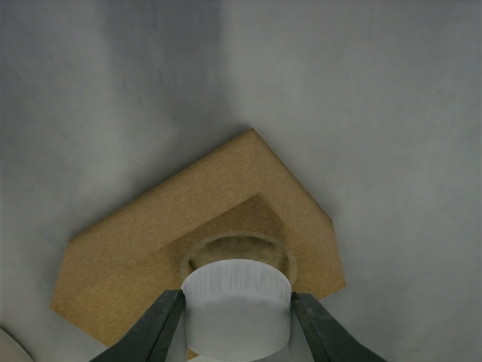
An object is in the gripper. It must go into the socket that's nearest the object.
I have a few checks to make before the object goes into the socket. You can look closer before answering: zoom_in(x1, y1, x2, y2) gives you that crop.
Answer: zoom_in(140, 142, 360, 362)
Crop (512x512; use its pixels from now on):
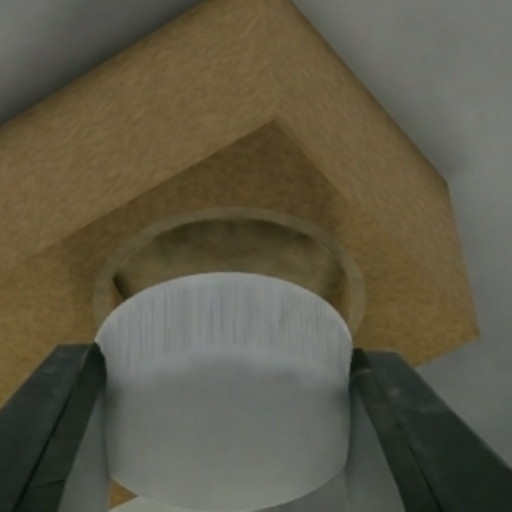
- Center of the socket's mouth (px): x=229, y=305
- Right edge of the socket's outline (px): x=351, y=301
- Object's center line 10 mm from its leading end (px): x=225, y=434
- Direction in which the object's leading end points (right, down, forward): [-0.03, -0.68, 0.74]
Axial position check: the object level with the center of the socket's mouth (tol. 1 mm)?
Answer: No
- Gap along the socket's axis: 1.2 cm
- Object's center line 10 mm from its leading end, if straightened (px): x=224, y=430
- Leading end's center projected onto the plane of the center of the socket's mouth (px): x=220, y=273
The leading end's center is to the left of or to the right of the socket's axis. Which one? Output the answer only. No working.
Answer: Left
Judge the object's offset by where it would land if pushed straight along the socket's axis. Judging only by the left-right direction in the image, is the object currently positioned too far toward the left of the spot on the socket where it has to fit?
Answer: Yes
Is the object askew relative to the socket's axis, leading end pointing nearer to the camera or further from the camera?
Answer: Nearer
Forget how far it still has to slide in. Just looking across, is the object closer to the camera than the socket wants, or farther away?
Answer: closer
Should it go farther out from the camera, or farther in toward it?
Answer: Farther out from the camera, 6 mm.
